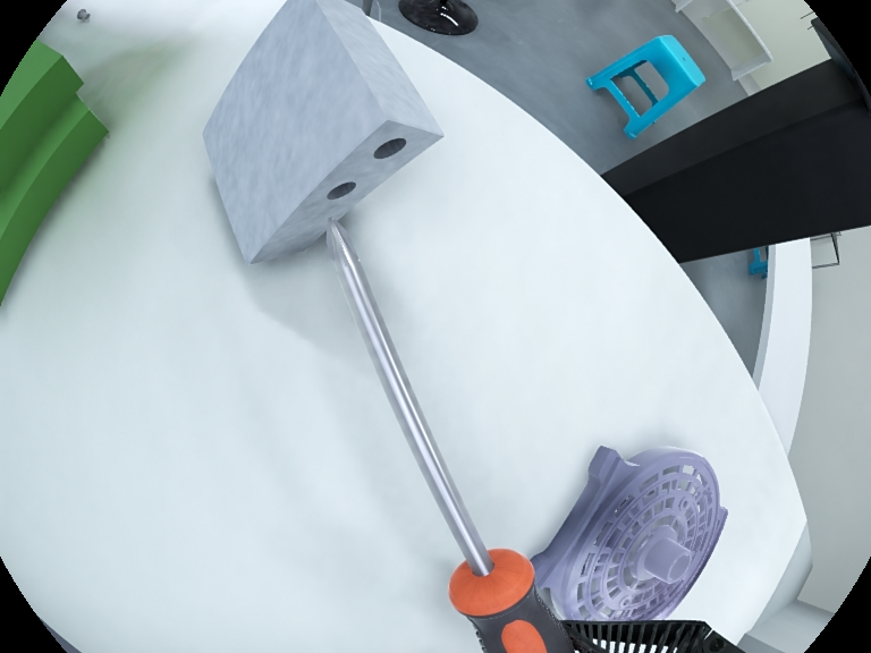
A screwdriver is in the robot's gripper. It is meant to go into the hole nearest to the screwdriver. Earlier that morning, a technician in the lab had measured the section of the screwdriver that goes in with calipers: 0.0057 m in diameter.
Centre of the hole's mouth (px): (341, 190)
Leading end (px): (330, 218)
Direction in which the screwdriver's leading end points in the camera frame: [-0.38, -0.92, -0.01]
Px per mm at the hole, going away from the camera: 1.6
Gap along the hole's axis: 5.9 mm
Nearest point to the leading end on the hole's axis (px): (351, 212)
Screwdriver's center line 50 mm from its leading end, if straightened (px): (432, 418)
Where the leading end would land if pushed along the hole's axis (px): (320, 196)

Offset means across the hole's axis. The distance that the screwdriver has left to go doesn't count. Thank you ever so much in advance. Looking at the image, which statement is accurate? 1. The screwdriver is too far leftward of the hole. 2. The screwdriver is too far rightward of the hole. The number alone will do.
1

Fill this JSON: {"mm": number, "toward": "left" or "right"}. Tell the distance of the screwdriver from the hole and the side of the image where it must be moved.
{"mm": 4.9, "toward": "right"}

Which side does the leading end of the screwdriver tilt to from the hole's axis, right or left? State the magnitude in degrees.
Right, 5 deg

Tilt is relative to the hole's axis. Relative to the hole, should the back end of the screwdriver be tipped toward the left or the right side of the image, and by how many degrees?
Toward the right side, 5 degrees

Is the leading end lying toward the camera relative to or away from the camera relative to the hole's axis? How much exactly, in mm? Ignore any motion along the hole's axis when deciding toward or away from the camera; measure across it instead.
Toward, 2.8 mm

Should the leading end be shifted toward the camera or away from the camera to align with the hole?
Away

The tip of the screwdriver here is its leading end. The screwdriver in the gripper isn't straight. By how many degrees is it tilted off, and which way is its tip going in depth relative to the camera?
5°, tip away from the camera

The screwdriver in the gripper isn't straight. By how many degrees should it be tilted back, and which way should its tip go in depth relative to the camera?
5°, tip toward the camera
